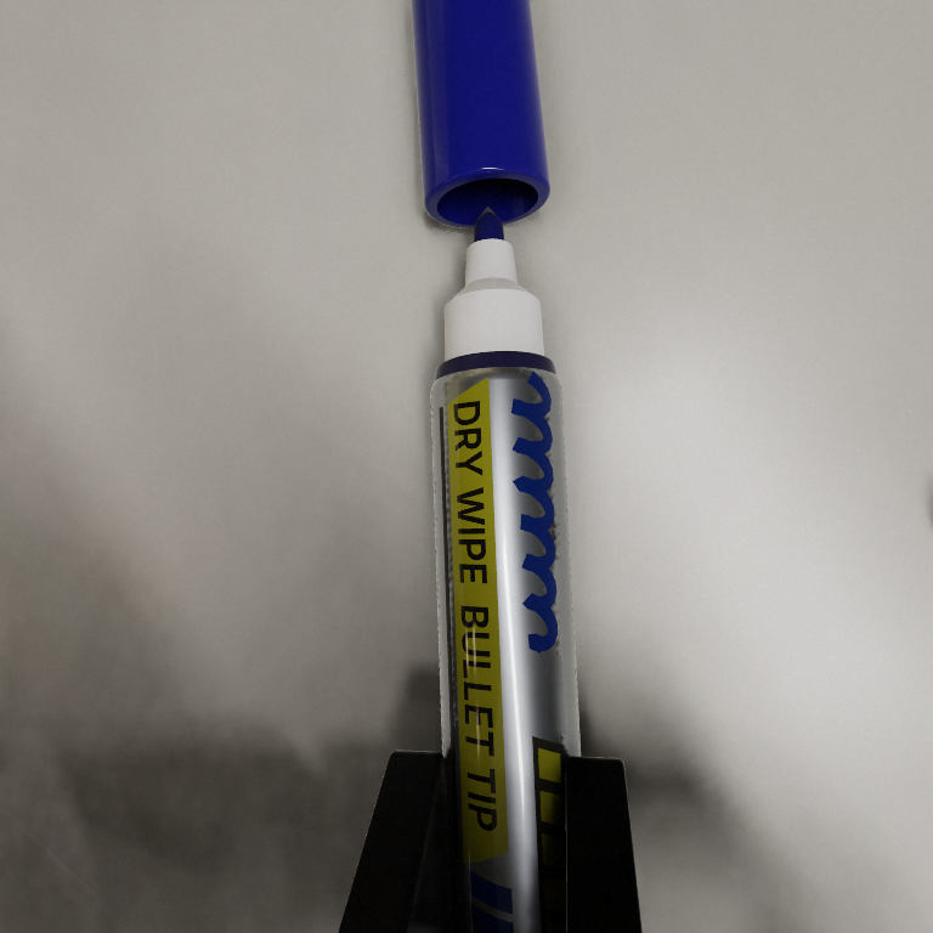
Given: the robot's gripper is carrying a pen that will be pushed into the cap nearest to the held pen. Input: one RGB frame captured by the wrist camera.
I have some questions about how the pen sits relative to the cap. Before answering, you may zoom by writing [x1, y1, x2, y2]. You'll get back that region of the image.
[350, 140, 610, 400]
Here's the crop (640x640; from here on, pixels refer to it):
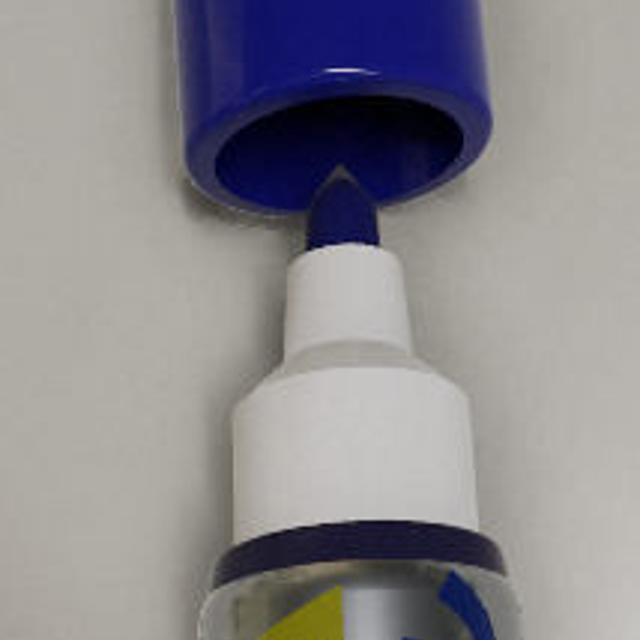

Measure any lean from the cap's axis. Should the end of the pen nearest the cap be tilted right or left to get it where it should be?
left

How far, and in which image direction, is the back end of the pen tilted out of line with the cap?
2.4° to the left

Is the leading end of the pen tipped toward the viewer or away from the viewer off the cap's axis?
Away
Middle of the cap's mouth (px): (338, 157)
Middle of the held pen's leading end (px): (339, 163)
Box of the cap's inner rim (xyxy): [215, 94, 462, 210]
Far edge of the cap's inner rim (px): (342, 208)
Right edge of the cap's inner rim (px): (464, 141)
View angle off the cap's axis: 66.4°

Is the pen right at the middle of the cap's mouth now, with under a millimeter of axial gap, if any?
Yes
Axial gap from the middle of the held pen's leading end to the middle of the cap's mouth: 0.2 mm
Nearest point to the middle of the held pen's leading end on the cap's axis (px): (338, 161)
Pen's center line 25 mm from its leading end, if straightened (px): (374, 567)
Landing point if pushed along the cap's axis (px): (339, 159)
